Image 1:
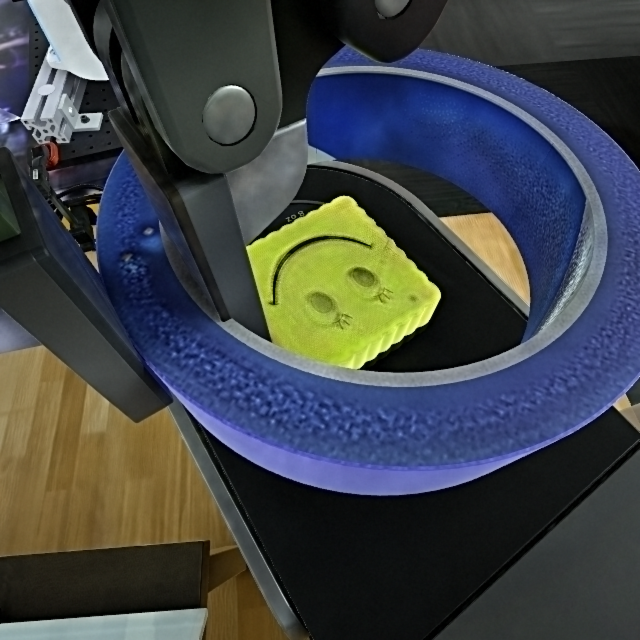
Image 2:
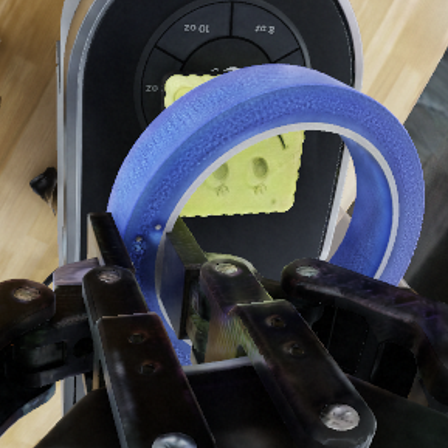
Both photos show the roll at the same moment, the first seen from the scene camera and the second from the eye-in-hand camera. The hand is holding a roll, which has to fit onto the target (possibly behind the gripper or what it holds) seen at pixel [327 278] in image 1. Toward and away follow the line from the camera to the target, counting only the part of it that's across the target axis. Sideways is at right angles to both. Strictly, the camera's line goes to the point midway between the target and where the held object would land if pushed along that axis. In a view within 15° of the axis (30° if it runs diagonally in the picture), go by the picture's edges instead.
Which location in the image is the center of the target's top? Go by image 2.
[238, 154]
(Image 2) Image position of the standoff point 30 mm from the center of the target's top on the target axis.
[266, 193]
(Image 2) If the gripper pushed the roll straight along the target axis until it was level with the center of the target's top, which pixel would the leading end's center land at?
[238, 187]
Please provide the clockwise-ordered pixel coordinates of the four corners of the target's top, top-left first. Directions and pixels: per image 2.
[172, 86], [312, 85], [292, 212], [163, 219]
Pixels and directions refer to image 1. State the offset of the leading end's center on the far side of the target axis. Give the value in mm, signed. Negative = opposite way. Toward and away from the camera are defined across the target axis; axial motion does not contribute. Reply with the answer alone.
-9.2
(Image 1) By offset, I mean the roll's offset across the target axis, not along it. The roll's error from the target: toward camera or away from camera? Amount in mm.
Toward camera, 9.2 mm.
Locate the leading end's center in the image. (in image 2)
[257, 217]
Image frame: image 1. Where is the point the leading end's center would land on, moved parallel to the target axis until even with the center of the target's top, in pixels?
[358, 307]
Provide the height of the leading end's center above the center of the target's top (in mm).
22.1
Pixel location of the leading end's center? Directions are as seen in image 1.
[365, 263]
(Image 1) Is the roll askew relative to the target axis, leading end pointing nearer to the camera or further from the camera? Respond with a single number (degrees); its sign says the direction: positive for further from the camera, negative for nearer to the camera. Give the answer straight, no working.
-4
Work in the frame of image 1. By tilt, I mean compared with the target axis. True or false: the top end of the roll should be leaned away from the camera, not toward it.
False
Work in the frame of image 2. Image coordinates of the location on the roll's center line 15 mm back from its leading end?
[274, 239]
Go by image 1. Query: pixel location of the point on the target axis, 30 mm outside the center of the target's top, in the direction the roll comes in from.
[328, 208]
